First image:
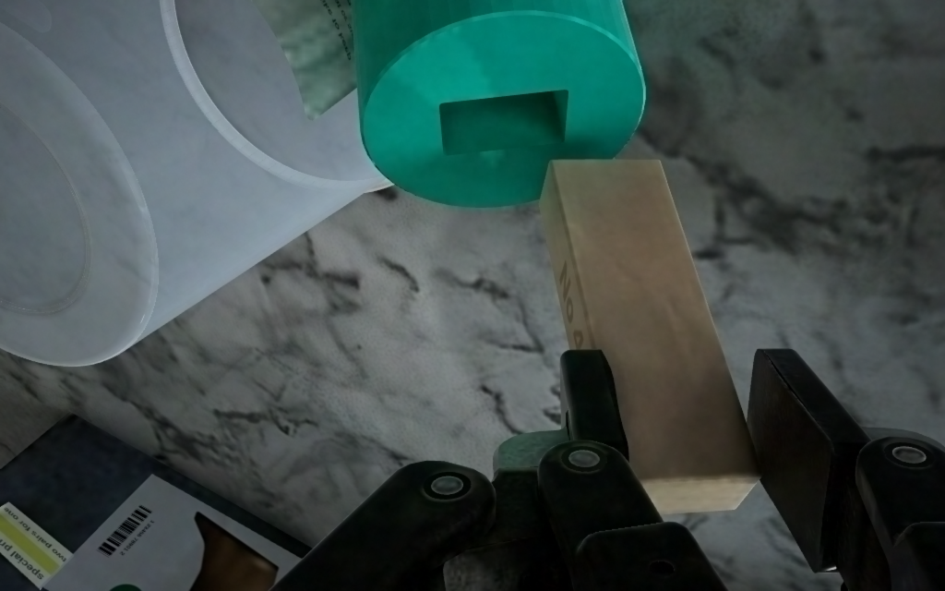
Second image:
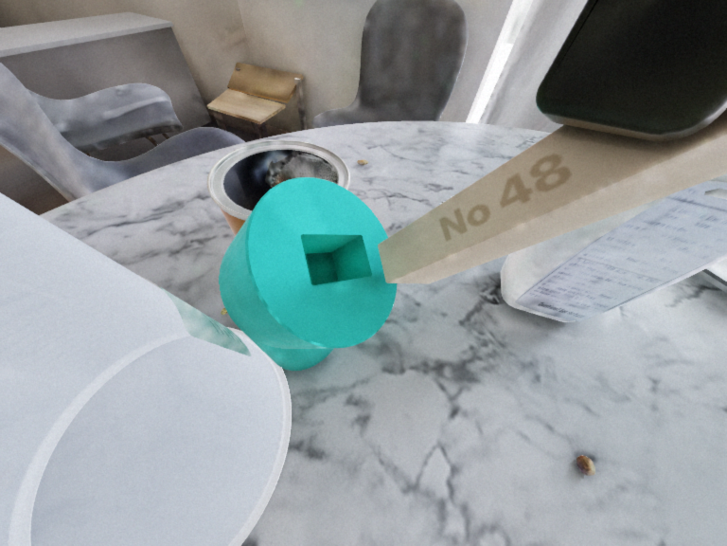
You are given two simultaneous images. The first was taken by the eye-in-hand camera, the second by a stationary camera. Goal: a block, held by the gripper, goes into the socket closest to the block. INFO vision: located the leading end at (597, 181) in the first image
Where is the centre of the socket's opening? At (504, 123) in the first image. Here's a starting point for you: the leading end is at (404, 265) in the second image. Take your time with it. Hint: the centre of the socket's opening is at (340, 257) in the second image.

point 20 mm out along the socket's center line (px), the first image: (516, 196)
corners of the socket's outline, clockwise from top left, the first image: (438, 103), (568, 89), (564, 142), (443, 155)
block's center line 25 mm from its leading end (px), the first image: (621, 269)
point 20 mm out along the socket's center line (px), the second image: (378, 237)
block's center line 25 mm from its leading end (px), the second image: (466, 235)
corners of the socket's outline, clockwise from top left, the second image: (300, 234), (362, 234), (372, 275), (311, 285)
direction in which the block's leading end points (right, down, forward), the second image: [-0.62, 0.34, 0.71]
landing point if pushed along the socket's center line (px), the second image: (381, 273)
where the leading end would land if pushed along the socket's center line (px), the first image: (588, 138)
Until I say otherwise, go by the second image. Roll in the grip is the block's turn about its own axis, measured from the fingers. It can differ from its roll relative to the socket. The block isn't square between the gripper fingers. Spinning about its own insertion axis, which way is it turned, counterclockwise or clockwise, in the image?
clockwise
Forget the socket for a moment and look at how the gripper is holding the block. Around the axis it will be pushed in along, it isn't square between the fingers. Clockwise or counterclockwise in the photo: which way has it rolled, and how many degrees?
clockwise, 7 degrees
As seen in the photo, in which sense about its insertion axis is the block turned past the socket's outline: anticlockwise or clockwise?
clockwise
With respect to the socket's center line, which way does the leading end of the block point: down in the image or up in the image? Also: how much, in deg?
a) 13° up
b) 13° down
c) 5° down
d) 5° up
c
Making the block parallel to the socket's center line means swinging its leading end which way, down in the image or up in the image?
up
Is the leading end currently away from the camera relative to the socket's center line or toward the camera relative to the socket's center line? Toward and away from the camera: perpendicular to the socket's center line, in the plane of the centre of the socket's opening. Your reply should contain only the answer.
away
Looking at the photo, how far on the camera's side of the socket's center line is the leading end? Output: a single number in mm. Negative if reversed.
-17.3
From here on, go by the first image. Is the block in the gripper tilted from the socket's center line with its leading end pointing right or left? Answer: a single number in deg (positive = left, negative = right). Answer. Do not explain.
1
